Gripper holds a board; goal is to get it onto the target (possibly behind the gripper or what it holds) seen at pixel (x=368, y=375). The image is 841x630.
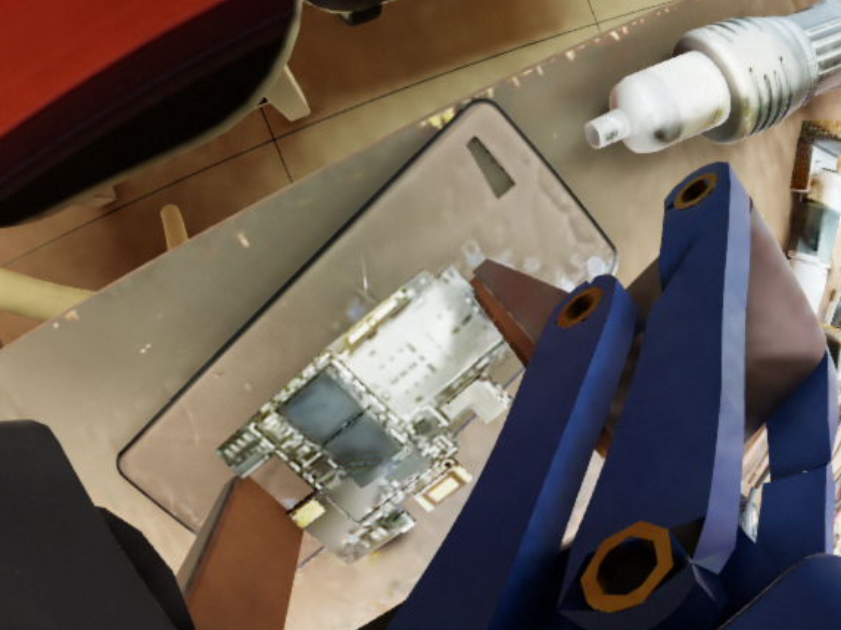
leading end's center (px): (389,429)
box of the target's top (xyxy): [103, 84, 627, 589]
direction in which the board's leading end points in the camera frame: [0.01, -0.22, 0.98]
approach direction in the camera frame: [-0.10, -0.19, 0.98]
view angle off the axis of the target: 24.1°
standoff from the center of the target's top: 40.9 mm
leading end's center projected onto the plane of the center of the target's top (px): (364,363)
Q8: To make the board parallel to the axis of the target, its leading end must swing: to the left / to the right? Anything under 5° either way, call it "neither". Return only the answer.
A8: left
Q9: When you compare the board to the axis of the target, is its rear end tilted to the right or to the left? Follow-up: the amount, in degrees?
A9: 6.3° left
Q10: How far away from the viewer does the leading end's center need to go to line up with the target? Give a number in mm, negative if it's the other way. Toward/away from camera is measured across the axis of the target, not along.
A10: +3.7
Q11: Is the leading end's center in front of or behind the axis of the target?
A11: in front
